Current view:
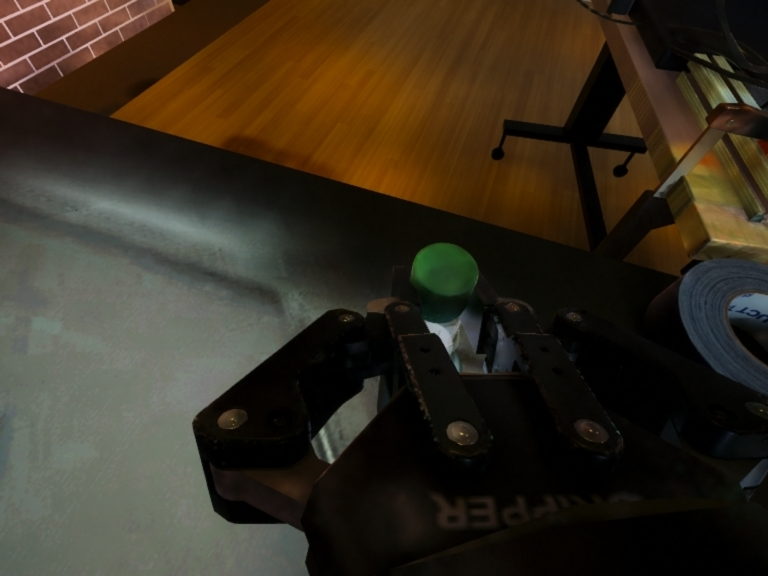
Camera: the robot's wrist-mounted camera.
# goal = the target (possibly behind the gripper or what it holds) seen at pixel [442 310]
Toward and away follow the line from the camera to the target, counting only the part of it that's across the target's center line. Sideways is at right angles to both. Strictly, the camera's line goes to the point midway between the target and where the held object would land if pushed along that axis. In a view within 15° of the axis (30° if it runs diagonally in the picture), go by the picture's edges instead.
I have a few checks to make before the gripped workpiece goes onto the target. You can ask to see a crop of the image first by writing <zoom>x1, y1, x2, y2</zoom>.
<zoom>380, 260, 480, 360</zoom>
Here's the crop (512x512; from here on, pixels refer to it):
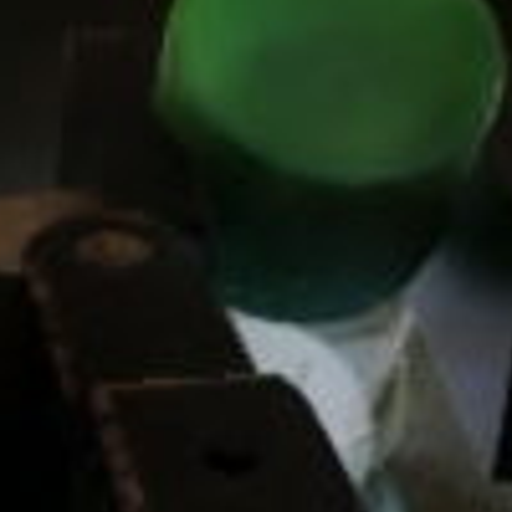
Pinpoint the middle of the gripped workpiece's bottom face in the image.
(290, 193)
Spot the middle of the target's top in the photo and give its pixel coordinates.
(317, 259)
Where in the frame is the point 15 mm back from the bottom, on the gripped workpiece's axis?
(321, 94)
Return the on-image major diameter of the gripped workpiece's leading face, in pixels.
300
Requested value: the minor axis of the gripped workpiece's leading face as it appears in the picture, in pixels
251
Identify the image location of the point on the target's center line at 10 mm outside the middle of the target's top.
(339, 199)
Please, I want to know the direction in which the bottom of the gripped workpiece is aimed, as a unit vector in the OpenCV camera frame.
[-0.04, 0.53, 0.85]
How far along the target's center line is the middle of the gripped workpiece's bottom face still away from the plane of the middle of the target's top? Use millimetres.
8.5 mm
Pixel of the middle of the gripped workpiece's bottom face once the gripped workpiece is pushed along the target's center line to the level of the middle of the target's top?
(273, 245)
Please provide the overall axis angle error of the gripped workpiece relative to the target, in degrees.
2
